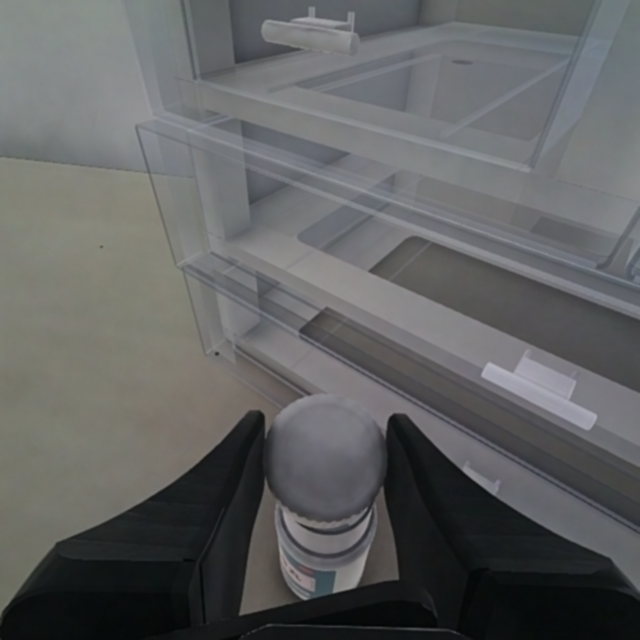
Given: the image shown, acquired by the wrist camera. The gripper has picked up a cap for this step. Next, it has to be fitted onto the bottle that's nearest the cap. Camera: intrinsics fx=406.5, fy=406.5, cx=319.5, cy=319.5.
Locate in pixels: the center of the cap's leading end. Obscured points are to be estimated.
(322, 466)
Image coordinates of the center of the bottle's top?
(328, 485)
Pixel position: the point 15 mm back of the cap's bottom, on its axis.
(325, 454)
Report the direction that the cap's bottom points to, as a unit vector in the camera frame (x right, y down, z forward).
[-0.04, 0.53, 0.85]
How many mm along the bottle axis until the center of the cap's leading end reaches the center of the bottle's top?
7.1 mm
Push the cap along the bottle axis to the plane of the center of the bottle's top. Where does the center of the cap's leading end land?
(322, 476)
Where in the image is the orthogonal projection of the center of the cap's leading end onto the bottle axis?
(329, 474)
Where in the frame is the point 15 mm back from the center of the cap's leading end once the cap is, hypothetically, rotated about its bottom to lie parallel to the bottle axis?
(324, 441)
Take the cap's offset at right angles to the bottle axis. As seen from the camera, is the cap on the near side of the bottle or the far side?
far
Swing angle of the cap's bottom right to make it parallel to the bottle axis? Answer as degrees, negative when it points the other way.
2
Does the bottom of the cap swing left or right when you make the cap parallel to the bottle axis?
right
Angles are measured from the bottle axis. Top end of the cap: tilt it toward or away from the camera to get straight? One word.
away
